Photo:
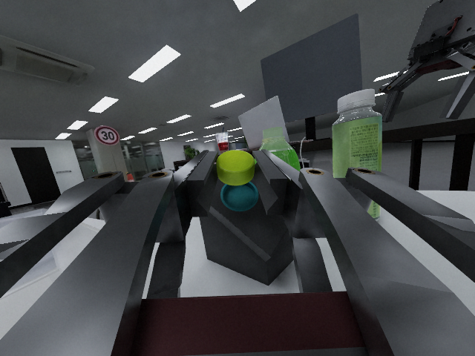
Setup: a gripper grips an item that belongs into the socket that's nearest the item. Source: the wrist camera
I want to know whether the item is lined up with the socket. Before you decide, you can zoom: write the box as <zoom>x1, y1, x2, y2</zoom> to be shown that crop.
<zoom>180, 130, 280, 230</zoom>
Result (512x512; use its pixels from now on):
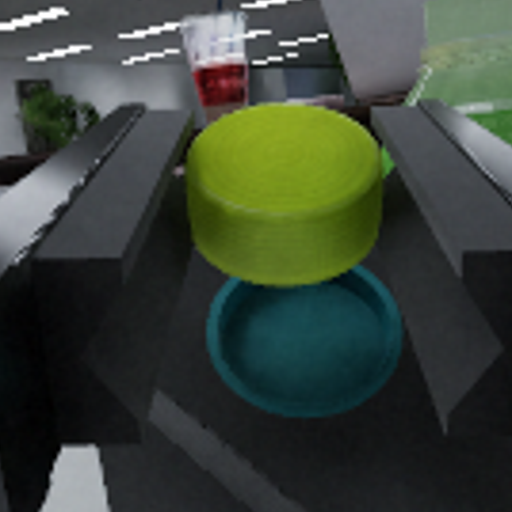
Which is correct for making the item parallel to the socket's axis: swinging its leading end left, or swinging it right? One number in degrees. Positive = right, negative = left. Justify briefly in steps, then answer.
Leading end at (285, 217)
10 mm back along its center line: (284, 168)
If it were straight, that would be at (285, 175)
The difference has a component of 1.2 px left
At about 6.65 px/mm, that's 1.2 / 6.65 = 0.2 mm
Its rear end leans asin(0.2 / 10) = 1° that way, so its leading end points right
Answer: -1
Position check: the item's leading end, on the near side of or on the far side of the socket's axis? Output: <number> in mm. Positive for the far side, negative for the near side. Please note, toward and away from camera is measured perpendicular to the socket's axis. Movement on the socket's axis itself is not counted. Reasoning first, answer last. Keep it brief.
Leading end at (285, 217), socket at (304, 326)
Gap along the axis ≈ 31.1 mm
Pushed straight in, it lands at (285, 319)
Its miss has a component of 6.8 px to the far side
Scale that way ≈ 4.38 px/mm
Offset = 6.8 / 4.38 = 1.6 mm
Answer: 1.6
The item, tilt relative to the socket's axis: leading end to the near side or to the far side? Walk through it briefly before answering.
If it were straight, the item would be seen about 40° from end-on
It's seen about 49° from end-on
Its rear end leans 49 - 40 = 9° to the far side, so its leading end points to the near side
Answer: Near side
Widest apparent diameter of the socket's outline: 174 px
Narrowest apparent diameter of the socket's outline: 148 px
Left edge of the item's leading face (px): (190, 217)
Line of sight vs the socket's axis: 31°
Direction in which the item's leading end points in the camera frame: [0.01, 0.72, 0.69]
